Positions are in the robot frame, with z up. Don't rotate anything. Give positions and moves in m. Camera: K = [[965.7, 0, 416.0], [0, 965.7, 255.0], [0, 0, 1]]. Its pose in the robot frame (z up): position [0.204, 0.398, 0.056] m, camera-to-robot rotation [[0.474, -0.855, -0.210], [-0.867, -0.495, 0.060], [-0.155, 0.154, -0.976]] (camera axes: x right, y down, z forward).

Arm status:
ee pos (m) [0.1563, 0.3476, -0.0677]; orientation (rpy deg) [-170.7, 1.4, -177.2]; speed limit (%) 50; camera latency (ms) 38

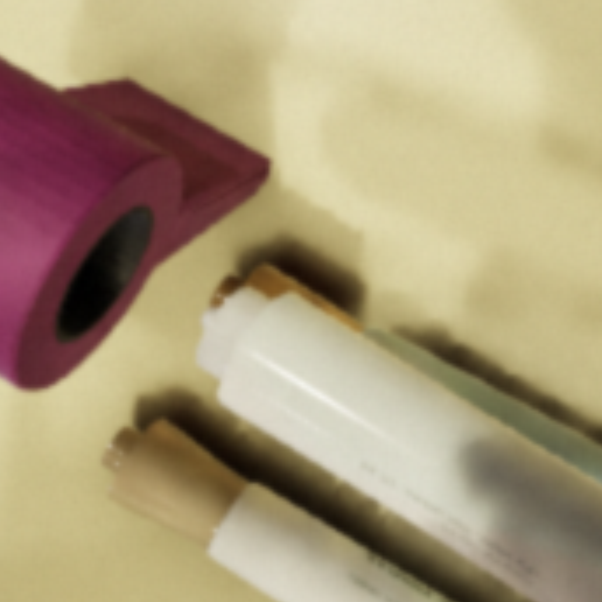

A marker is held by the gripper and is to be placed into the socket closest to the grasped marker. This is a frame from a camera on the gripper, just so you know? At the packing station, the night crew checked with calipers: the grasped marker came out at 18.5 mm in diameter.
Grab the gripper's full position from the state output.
[0.1563, 0.3476, -0.0677]
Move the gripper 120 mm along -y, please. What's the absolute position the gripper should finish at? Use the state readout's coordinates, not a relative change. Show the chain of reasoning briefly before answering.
Now at [0.1563, 0.3476, -0.0677]
Move by [0.0000, -0.1200, 0.0000]
x: 0.1563 + 0.0000 = 0.1563
y: 0.3476 - 0.1200 = 0.2276
z: -0.0677 + 0.0000 = -0.0677
Answer: [0.1563, 0.2276, -0.0677]
